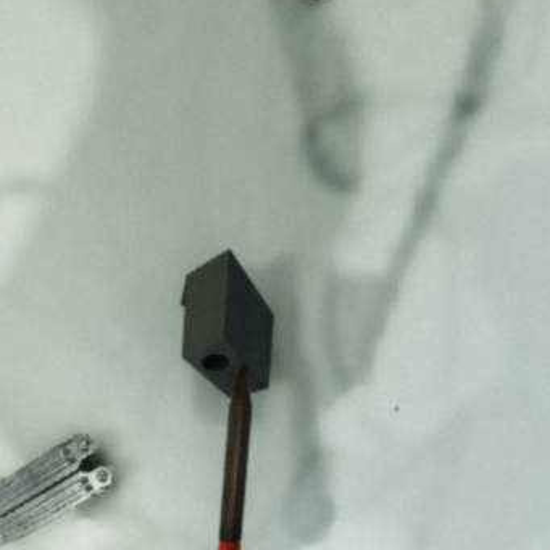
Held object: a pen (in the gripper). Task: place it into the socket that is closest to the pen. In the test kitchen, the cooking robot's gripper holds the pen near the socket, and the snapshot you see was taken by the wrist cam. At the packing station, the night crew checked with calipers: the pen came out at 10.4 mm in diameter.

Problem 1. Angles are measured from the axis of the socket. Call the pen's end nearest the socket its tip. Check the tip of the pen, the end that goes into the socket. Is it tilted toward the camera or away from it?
Toward the camera
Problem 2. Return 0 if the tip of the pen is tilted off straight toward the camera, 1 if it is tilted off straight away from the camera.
0
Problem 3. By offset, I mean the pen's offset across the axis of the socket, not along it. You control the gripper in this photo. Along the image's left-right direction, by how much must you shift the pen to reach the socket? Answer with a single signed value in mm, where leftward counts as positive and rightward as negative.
+12 mm
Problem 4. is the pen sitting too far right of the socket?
yes
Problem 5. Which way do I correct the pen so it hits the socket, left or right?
left
